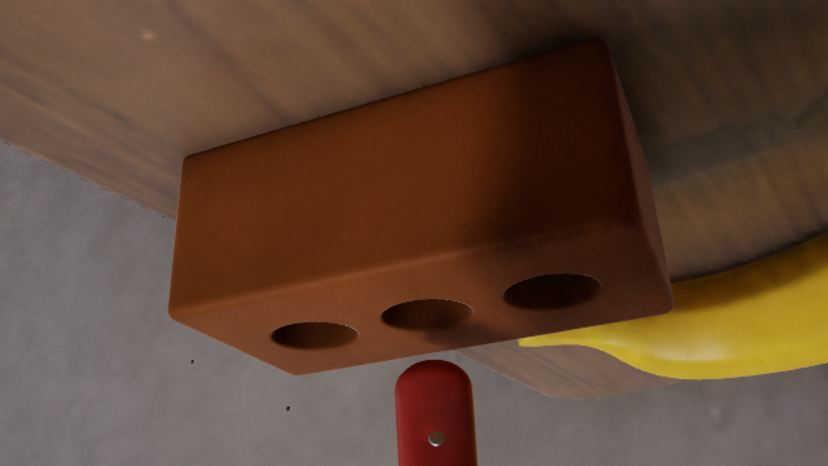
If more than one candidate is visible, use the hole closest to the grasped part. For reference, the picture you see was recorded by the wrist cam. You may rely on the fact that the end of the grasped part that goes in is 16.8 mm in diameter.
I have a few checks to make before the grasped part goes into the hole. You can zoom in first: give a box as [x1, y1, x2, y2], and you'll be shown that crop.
[300, 216, 550, 466]
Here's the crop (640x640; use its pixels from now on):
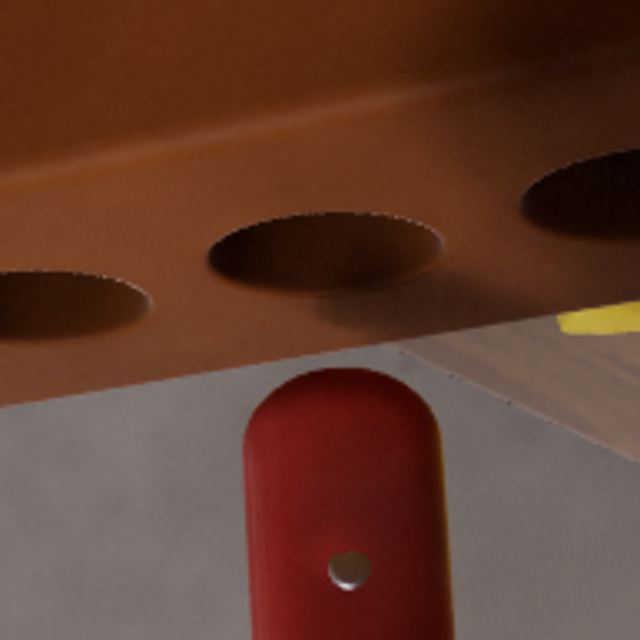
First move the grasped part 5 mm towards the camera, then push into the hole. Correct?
No. Swing the grasped part's back end 6° away from the camera, pivoting on its leading end. Then make that move, and guide it straight in.
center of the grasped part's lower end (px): [338, 381]
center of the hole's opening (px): [326, 255]
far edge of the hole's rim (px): [328, 293]
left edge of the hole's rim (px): [208, 263]
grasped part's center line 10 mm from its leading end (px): [344, 494]
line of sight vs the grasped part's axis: 68°
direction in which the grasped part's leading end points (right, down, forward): [-0.04, -0.85, 0.53]
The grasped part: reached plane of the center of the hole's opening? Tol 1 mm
no
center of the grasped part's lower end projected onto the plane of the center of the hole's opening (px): [331, 273]
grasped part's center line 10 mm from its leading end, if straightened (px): [346, 497]
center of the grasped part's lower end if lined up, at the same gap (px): [333, 365]
